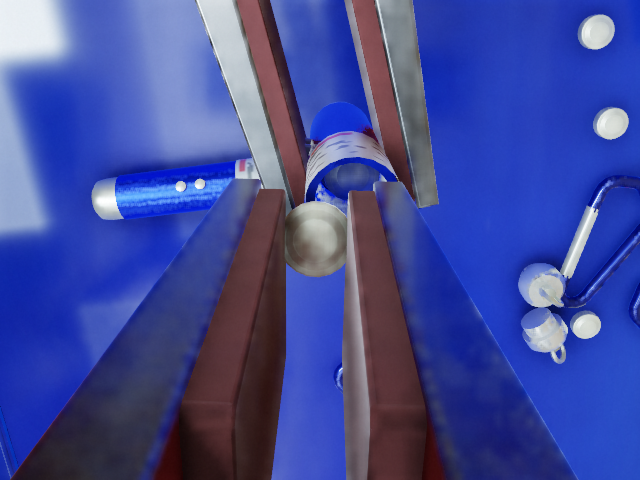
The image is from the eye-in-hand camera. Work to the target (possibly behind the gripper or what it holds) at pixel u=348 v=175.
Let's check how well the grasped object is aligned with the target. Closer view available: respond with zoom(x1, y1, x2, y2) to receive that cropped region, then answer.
zoom(240, 110, 450, 320)
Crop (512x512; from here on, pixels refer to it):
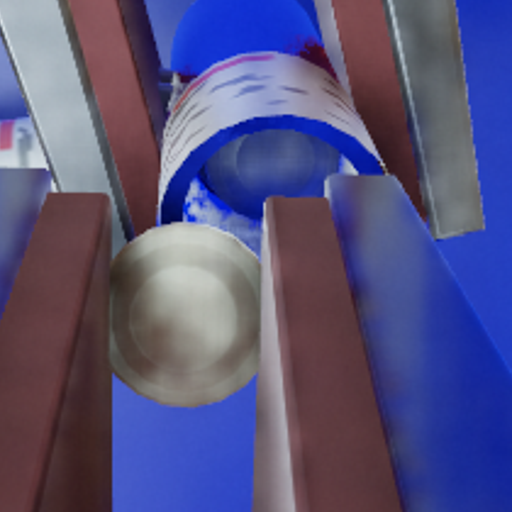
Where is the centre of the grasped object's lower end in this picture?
[186, 310]
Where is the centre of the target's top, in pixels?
[264, 160]
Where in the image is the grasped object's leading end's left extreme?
[97, 310]
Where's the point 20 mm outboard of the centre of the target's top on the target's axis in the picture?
[273, 254]
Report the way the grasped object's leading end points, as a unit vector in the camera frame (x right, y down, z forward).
[0.02, -0.11, 0.99]
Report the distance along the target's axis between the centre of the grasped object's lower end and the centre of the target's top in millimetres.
Unclear when looking along the axis: roughly 14 to 25 mm. A side view would help.
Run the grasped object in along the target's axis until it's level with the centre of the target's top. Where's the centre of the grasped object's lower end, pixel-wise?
[195, 191]
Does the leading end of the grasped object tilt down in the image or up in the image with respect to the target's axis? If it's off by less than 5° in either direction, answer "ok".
Down
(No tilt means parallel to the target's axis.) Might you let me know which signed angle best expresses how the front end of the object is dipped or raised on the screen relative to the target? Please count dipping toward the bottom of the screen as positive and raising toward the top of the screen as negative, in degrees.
+14°
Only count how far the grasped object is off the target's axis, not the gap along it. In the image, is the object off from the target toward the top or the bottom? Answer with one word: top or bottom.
bottom
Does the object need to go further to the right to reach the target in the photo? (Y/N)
Y
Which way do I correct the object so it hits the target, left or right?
right
